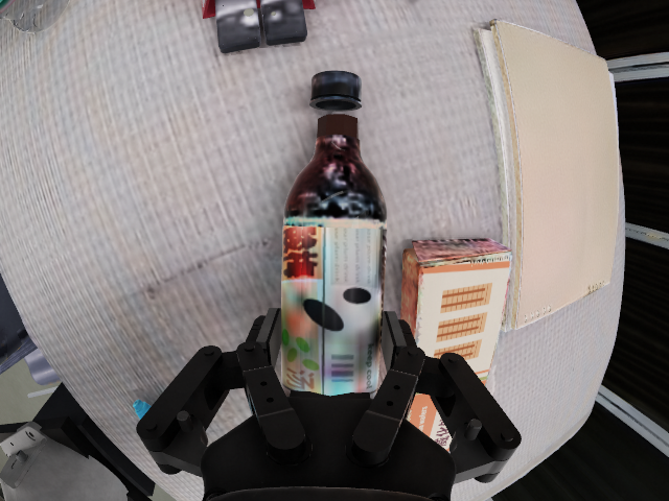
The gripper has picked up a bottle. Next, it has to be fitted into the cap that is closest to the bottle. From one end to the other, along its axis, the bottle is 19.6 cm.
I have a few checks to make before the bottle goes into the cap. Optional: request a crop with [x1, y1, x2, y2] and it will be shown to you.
[260, 40, 480, 260]
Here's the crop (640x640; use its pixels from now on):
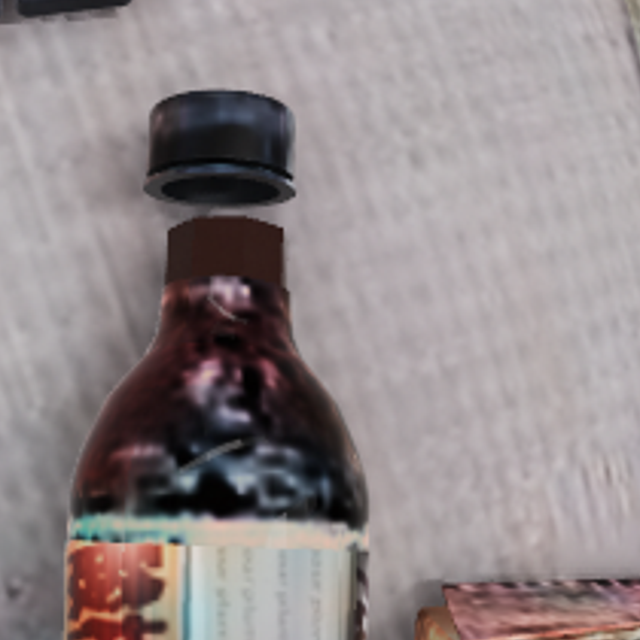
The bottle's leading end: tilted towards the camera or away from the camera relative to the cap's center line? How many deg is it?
8 degrees away
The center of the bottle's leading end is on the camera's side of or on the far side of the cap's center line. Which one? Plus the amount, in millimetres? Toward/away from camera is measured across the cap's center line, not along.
Hard to tell from this view: probably between 1.0 mm to the far side and 13.0 mm to the far side. I'd look again from closer, or from another side.
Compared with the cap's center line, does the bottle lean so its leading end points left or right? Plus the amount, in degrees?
0 degrees
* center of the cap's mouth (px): [219, 191]
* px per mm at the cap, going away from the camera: 1.2
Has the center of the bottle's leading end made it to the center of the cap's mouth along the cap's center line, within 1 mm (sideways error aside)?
no
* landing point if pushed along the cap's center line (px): [230, 195]
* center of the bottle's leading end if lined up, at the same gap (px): [218, 232]
